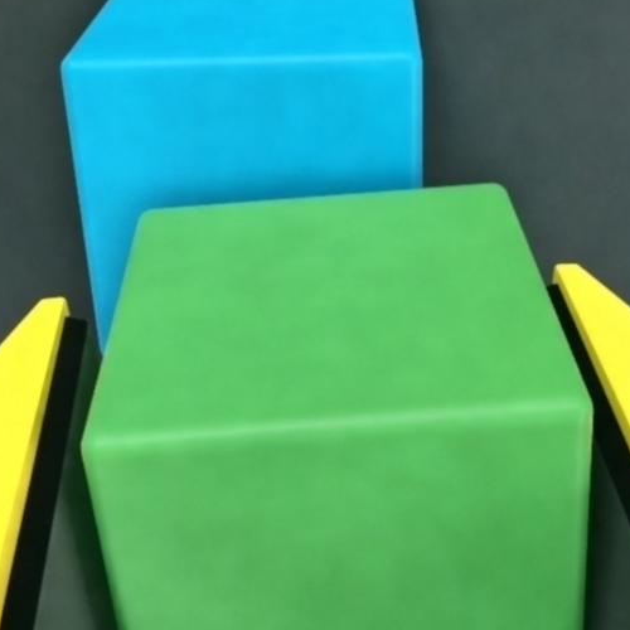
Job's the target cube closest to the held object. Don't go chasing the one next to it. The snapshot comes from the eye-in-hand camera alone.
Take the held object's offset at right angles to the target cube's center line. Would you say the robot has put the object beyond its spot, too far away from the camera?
Yes
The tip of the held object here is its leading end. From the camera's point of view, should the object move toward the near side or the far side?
Toward the near side.
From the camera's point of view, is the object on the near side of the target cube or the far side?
The far side.
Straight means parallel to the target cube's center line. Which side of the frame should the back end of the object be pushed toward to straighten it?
Left
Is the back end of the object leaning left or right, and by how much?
Right, 3.6°
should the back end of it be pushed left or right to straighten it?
left
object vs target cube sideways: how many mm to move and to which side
8 mm, left
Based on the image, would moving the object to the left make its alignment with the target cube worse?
No
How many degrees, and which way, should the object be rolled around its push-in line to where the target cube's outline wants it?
1.9° clockwise.
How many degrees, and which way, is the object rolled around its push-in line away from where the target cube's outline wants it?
1.9° counterclockwise.
